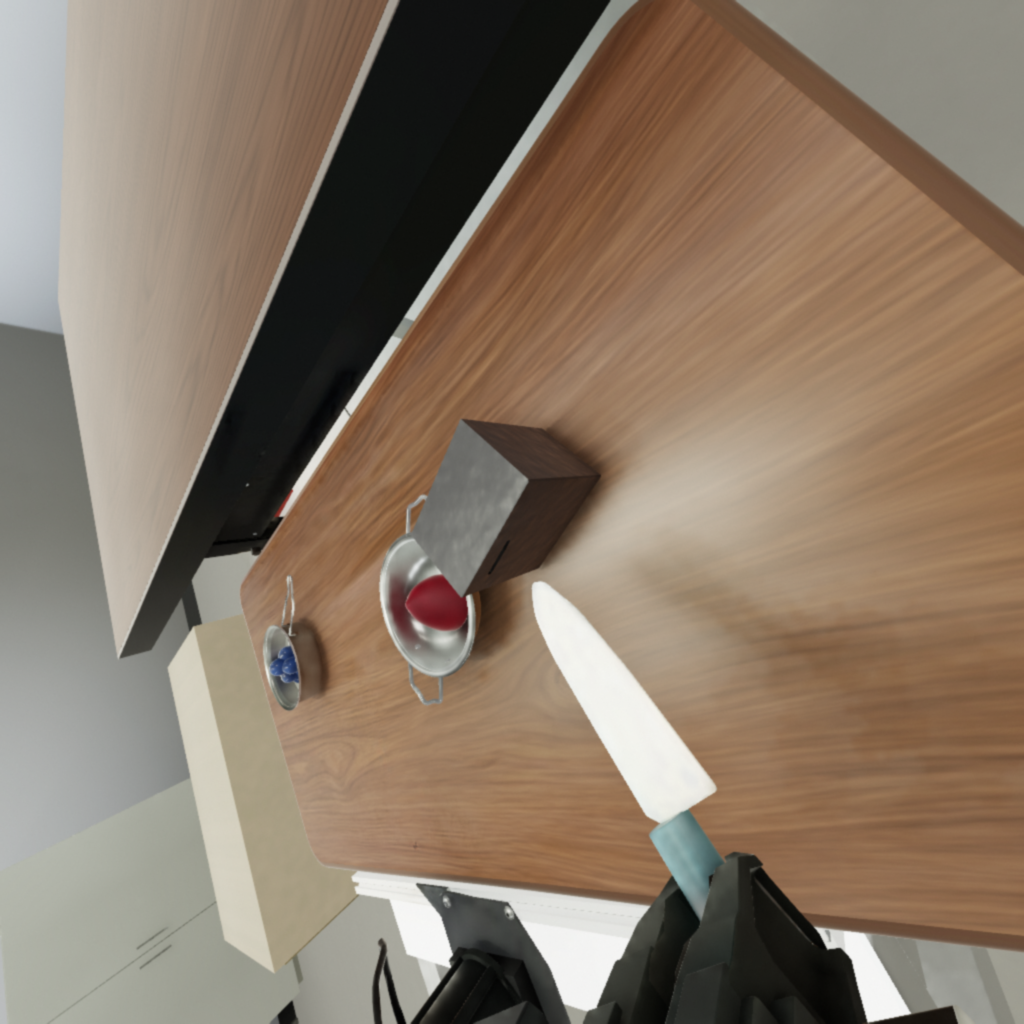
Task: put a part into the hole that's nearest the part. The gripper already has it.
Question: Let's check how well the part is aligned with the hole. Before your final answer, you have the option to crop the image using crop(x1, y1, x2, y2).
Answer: crop(380, 430, 800, 850)
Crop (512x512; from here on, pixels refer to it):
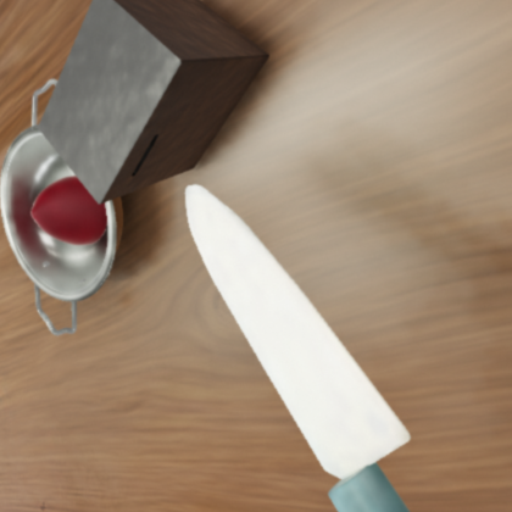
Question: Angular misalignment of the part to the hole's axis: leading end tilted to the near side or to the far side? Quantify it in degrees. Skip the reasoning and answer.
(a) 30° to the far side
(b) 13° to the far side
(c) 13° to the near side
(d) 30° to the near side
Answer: b
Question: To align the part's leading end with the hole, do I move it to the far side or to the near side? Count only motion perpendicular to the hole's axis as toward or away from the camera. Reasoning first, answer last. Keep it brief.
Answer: Leading end at (187, 186), hole at (144, 155)
Gap along the axis ≈ 25.3 mm
Pushed straight in, it lands at (141, 137)
Its miss has a component of 16.1 px to the near side
Scale that way ≈ 1.05 px/mm
Offset = 16.1 / 1.05 = 15.3 mm
Answer: Far side
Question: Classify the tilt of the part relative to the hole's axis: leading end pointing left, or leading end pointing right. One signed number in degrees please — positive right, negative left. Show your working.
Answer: Leading end at (187, 186)
50 mm back along its center line: (276, 326)
If it were straight, that would be at (301, 308)
The difference has a component of 30.0 px left
At about 3.58 px/mm, that's 30.0 / 3.58 = 8.4 mm
Its back end leans asin(8.4 / 50) = 10° that way, so its leading end points right
Answer: 10
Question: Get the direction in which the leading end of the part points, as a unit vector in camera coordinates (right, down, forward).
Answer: [-0.44, -0.63, 0.63]
